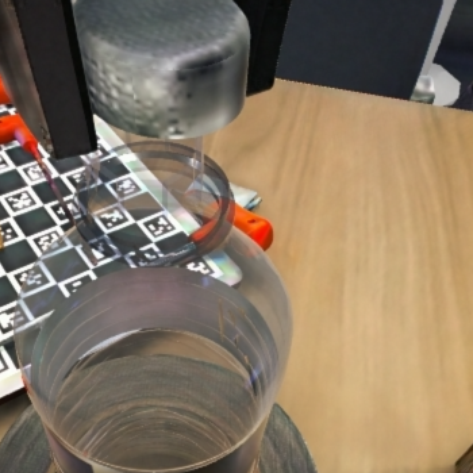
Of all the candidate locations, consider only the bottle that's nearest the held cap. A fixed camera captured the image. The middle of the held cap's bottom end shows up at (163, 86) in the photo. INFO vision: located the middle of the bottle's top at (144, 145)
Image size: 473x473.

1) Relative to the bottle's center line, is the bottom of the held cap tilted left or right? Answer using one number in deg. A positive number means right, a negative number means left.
-1
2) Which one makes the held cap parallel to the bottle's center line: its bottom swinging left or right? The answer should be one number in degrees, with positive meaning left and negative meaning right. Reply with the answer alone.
-1
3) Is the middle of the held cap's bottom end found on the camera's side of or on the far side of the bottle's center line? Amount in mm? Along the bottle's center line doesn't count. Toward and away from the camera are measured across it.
1.4 mm to the far side
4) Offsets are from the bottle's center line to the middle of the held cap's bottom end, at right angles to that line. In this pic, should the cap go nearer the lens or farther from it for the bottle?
Nearer
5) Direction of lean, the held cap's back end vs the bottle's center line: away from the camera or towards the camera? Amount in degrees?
1 deg towards
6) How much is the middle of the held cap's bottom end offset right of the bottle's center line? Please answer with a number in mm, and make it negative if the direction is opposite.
3.3
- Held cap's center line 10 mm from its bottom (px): (164, 23)
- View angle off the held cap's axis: 57 deg
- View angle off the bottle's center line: 53 deg
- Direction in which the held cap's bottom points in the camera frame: [-0.09, 0.57, 0.81]
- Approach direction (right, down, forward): [-0.07, 0.59, 0.81]
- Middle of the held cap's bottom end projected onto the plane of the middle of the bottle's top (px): (163, 140)
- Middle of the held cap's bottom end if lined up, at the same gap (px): (142, 91)
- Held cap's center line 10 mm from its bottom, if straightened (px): (162, 23)
